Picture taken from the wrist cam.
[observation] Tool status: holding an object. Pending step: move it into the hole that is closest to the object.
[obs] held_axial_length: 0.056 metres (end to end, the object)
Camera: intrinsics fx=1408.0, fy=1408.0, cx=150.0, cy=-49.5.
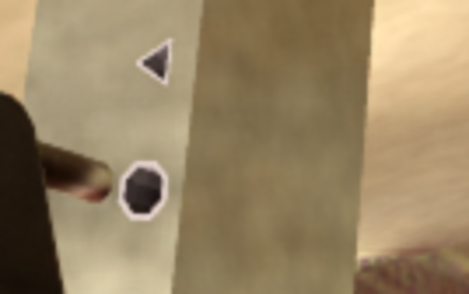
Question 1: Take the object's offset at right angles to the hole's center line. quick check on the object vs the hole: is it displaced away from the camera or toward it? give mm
toward the camera, 4.9 mm
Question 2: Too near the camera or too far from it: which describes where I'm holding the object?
Too near the camera.
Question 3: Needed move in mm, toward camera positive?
-4.9 mm
